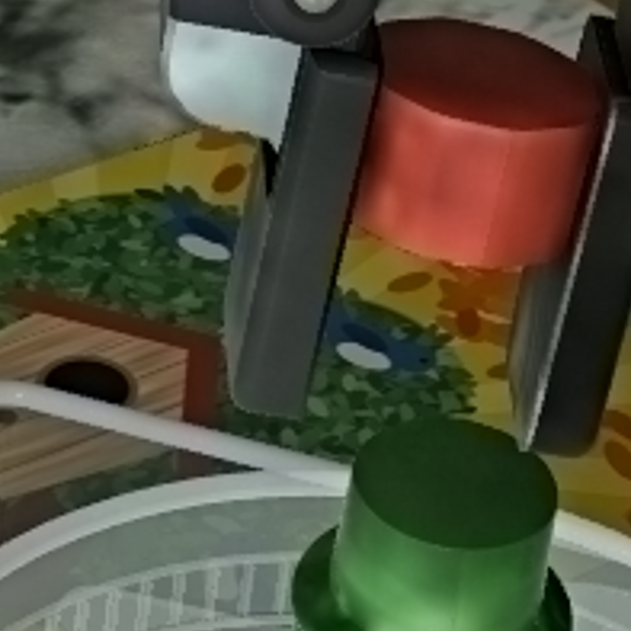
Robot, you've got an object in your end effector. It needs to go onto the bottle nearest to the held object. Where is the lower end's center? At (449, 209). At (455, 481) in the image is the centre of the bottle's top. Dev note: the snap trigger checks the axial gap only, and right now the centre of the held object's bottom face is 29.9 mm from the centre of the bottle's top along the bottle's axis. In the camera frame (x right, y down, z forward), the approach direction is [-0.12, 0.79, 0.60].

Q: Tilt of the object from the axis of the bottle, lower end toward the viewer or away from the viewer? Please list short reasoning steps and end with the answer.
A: If it were straight, the object would be seen about 55° from end-on
It's seen about 64° from end-on
Its top leans 64 - 55 = 9° away from the viewer, so its lower end points toward the viewer
Final answer: Toward

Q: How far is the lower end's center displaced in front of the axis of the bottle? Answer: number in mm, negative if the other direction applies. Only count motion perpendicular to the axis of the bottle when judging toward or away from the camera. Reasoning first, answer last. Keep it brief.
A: Lower end at (449, 209), bottle at (455, 481)
Gap along the axis ≈ 29.9 mm
Pushed straight on, it lands at (405, 457)
Its miss has a component of 14.9 px away from the viewer
Scale that way ≈ 6.42 px/mm
Offset = 14.9 / 6.42 = 2.3 mm
Final answer: -2.3

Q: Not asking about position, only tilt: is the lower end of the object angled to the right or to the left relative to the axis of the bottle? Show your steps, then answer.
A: Lower end at (449, 209)
10 mm back along its center line: (472, 114)
If it were straight, that would be at (464, 121)
The difference has a component of 7.0 px to the right
At about 10.9 px/mm, that's 7.0 / 10.9 = 0.6 mm
Its top leans asin(0.6 / 10) = 3° that way, so its lower end points to the left
Final answer: Left

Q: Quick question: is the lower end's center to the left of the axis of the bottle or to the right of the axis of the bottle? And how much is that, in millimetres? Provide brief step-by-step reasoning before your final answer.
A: Lower end at (449, 209), bottle at (455, 481)
Gap along the axis ≈ 29.9 mm
Pushed straight on, it lands at (405, 457)
Its miss has a component of 53.0 px to the left
Scale that way ≈ 10.3 px/mm
Offset = 53.0 / 10.3 = 5.1 mm
Final answer: 5.1 mm left
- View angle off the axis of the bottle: 51 degrees
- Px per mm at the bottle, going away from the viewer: 6.4
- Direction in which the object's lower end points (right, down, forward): [-0.20, 0.87, 0.46]
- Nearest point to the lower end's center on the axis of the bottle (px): (501, 233)
